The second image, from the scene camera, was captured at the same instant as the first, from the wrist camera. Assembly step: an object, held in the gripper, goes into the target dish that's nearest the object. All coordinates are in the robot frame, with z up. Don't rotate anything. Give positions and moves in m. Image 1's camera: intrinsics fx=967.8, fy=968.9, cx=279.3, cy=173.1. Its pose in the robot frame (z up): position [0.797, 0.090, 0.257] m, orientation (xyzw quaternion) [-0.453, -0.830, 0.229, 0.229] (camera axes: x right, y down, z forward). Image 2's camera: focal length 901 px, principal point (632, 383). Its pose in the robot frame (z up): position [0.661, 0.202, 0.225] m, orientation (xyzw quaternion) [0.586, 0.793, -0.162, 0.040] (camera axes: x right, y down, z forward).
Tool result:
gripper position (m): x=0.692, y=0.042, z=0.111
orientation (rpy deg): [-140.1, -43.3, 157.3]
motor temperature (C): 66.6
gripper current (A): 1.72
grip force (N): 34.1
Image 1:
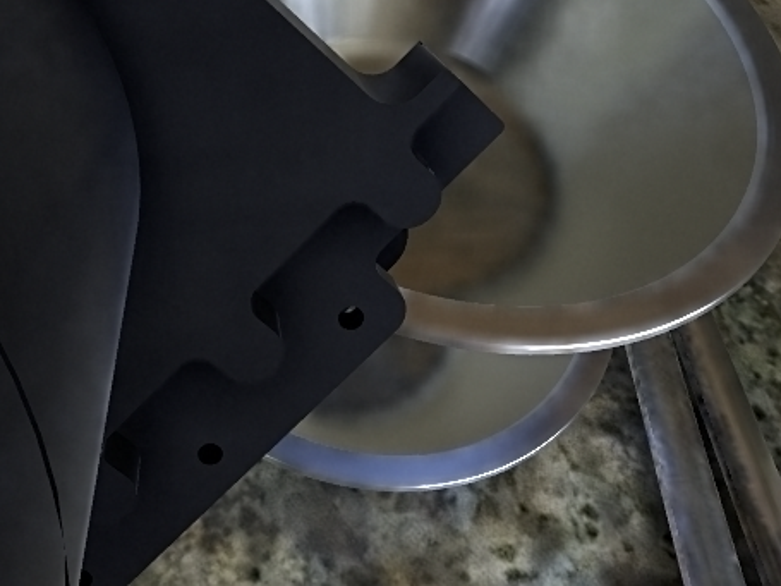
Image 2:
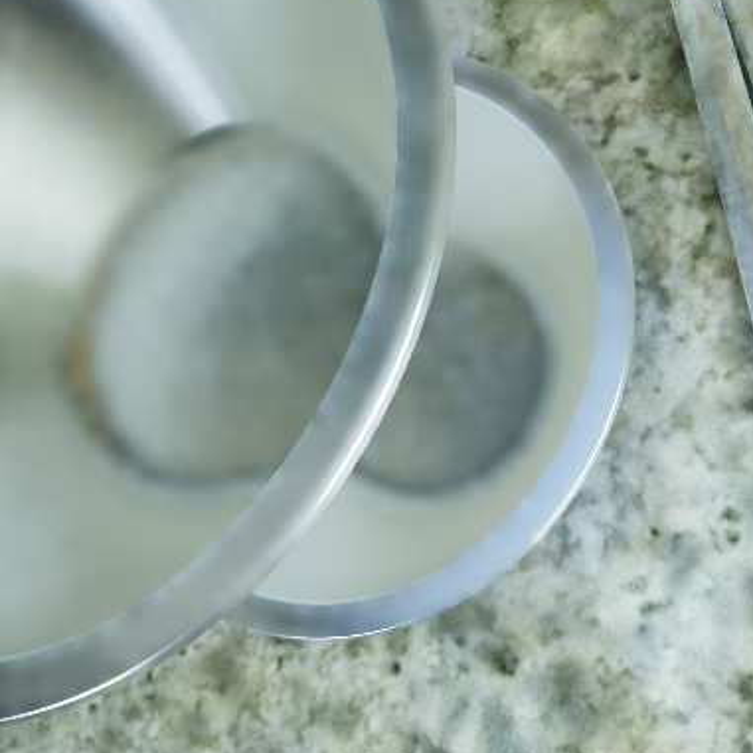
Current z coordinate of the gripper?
0.111
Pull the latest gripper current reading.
1.72 A
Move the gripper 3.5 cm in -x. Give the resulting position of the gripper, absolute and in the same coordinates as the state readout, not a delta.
x=0.657, y=0.042, z=0.111
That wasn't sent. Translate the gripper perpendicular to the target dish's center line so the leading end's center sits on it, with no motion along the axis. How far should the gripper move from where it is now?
x=-0.006, y=-0.002, z=0.000
